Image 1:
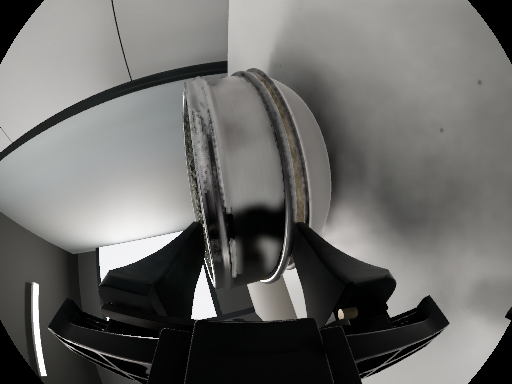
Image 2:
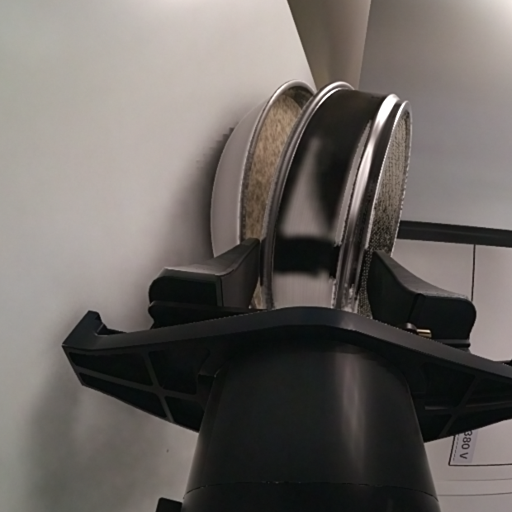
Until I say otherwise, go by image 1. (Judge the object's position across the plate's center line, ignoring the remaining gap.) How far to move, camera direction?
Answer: 11.0 mm away from the camera.
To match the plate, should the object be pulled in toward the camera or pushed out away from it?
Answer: Pushed out
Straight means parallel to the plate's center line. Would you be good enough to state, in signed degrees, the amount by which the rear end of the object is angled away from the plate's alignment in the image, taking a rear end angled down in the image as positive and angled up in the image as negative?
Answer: -3°
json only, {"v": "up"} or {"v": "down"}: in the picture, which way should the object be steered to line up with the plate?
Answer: {"v": "up"}
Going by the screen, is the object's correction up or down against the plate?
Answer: The correction is up on the screen.
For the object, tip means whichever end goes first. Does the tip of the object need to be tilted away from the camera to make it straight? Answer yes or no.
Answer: no
